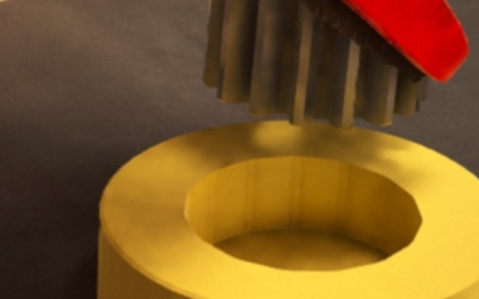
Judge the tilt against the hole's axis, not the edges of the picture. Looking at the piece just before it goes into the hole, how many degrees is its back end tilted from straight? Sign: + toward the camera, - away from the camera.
-5°
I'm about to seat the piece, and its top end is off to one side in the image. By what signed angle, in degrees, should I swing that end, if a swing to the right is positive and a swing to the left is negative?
-2°
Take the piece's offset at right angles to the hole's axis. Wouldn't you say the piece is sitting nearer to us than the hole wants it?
No
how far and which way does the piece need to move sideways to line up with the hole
0.7 mm left
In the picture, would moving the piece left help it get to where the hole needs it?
Yes
